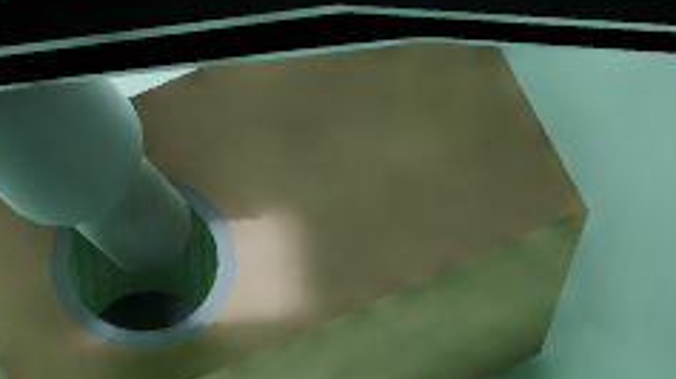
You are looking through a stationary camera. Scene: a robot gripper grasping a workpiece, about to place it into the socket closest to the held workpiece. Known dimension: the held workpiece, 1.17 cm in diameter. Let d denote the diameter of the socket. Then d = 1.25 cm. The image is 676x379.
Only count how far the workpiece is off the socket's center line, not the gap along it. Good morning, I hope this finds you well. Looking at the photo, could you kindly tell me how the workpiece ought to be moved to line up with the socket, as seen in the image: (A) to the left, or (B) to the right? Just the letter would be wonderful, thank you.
A
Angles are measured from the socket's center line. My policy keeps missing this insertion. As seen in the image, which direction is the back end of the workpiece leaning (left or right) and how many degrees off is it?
Left, 13.9 degrees
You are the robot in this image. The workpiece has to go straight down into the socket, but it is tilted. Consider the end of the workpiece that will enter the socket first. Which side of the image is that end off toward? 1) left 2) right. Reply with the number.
2
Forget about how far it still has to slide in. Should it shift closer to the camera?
Yes
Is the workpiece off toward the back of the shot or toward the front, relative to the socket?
Toward the back
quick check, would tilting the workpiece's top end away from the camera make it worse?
no
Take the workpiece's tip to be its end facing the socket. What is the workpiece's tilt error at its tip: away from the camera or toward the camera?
The tip is off by 5.9° away from the camera.
